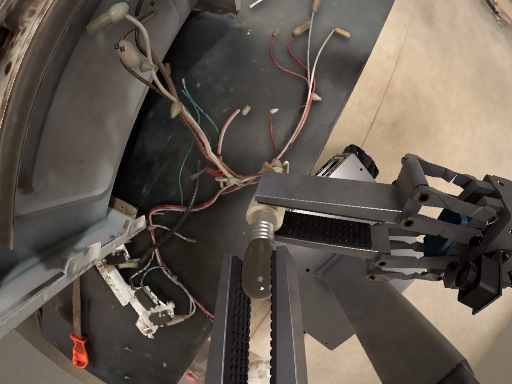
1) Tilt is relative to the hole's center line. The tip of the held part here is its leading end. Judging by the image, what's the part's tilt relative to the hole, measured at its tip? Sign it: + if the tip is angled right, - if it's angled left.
-12°
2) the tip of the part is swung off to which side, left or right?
left
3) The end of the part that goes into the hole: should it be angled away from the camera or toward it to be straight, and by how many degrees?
Away from the camera, 5°
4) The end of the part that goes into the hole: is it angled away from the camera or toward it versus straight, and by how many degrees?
Toward the camera, 5°
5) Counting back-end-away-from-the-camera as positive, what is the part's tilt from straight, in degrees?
5 degrees
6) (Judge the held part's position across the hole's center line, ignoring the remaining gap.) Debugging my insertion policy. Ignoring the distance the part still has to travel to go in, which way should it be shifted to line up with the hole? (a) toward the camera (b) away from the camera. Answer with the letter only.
b
